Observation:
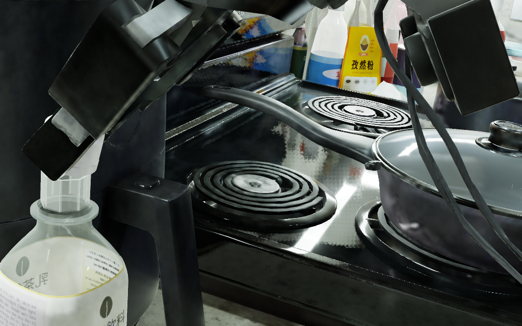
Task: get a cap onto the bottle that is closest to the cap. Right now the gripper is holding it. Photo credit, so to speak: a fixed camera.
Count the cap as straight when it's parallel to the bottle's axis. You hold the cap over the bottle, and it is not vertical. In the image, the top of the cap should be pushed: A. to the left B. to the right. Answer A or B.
A

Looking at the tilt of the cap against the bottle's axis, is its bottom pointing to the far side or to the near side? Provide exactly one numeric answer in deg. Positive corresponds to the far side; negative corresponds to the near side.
5

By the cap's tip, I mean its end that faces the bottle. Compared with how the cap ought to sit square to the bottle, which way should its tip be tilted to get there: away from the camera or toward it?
Toward it

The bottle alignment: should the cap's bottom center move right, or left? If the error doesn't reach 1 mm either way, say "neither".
neither
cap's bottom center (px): (66, 161)
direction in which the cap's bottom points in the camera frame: [-0.33, 0.87, 0.36]
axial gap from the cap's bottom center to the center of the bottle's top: 5.4 mm
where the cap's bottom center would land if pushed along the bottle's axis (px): (66, 171)
